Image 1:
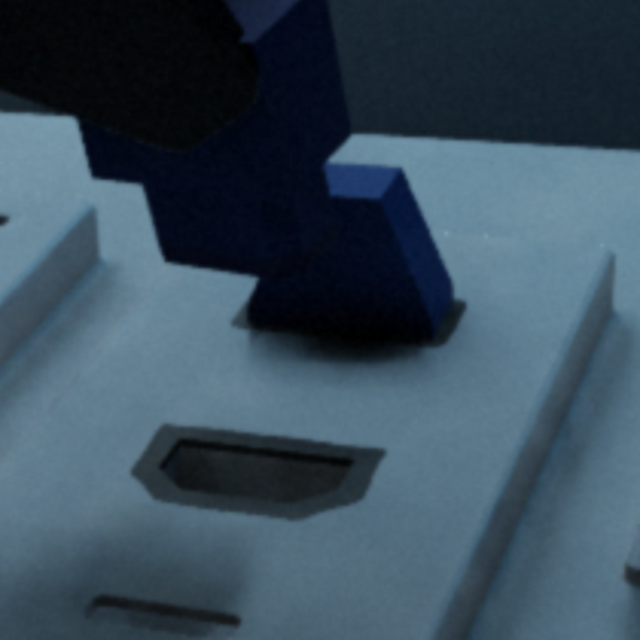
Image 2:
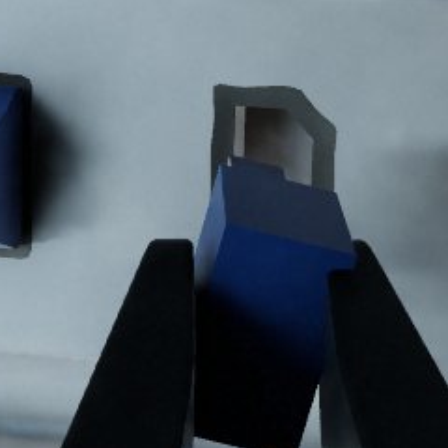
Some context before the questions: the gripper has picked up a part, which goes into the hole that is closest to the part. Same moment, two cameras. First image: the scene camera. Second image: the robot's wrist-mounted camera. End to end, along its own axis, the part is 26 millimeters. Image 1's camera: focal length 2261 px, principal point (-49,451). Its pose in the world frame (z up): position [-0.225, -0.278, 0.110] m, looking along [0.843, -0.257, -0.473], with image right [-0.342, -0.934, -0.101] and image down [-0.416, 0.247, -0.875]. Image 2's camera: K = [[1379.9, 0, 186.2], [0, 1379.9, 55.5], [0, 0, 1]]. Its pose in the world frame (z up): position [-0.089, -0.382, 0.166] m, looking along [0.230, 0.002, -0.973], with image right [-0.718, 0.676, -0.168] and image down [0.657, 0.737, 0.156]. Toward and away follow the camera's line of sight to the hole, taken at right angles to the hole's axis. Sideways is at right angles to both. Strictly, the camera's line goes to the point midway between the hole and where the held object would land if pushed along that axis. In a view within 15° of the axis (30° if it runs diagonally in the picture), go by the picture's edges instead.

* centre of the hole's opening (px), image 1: (251,472)
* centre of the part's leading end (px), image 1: (242,248)
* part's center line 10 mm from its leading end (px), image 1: (222,157)
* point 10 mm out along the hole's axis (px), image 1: (247,382)
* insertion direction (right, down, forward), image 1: [0.10, 0.88, 0.47]
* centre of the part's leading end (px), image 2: (245,233)
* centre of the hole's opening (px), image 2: (271,179)
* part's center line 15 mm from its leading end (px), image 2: (251,291)
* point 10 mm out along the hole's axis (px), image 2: (262,200)
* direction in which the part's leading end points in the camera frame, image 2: [0.00, -0.26, 0.97]
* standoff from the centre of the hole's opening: 24.1 mm
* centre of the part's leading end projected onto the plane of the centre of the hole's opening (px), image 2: (270,179)
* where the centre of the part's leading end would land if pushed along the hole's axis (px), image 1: (252,471)
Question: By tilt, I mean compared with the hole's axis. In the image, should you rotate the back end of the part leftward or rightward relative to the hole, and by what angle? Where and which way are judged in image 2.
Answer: Leftward, 11°
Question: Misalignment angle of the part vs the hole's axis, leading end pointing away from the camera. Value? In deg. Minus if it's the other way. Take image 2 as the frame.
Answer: -2
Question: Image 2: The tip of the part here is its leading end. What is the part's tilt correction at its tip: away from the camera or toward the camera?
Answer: The tip needs 2° away from the camera.
